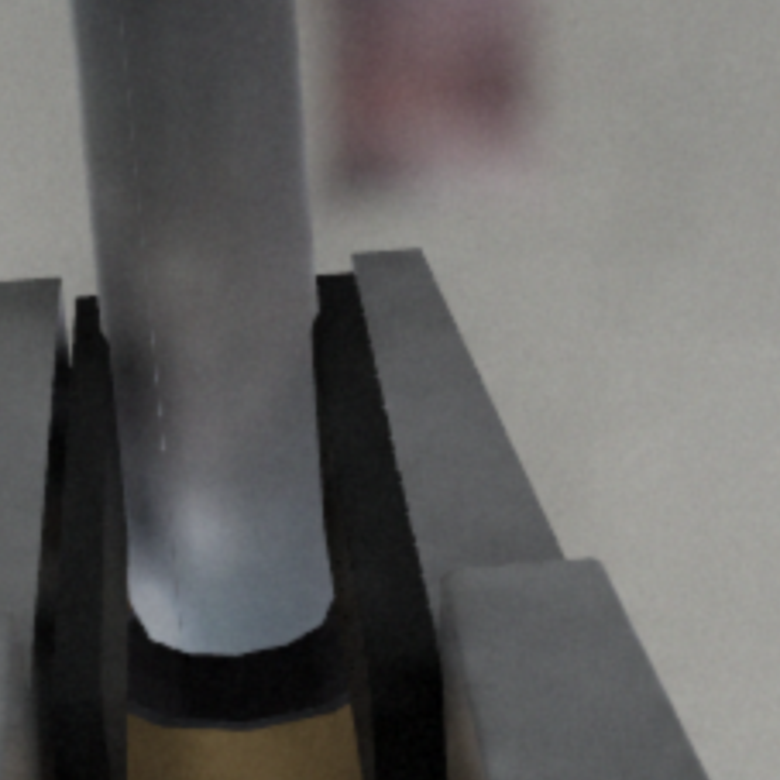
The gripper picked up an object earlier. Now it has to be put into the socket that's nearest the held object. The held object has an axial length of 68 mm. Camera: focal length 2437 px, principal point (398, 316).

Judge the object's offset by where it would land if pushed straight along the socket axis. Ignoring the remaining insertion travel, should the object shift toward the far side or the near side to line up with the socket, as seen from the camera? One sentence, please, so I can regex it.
It should shift toward the near side.
